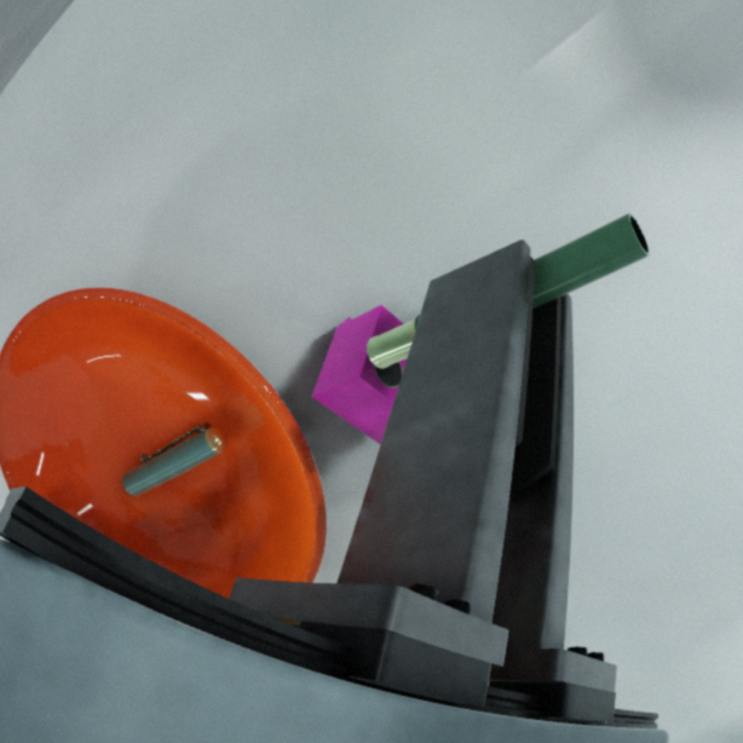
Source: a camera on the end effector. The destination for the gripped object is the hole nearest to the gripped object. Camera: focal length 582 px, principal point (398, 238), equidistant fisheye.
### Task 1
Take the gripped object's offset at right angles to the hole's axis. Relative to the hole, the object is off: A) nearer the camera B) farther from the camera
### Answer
A
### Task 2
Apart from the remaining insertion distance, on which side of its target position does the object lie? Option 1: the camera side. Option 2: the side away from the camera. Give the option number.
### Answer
1
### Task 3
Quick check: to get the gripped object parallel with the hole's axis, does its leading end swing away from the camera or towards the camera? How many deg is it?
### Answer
Away, 4 deg
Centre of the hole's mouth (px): (388, 368)
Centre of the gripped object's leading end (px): (376, 353)
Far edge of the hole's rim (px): (399, 363)
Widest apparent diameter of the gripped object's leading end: 33 px
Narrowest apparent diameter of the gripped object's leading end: 20 px
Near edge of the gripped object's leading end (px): (367, 357)
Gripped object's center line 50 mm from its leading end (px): (519, 290)
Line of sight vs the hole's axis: 49 deg
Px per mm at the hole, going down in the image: 3.2
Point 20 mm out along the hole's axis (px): (436, 349)
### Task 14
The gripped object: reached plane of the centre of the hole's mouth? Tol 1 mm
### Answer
No
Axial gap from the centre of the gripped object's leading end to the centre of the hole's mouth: 5 mm
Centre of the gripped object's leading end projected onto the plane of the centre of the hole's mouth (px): (364, 358)
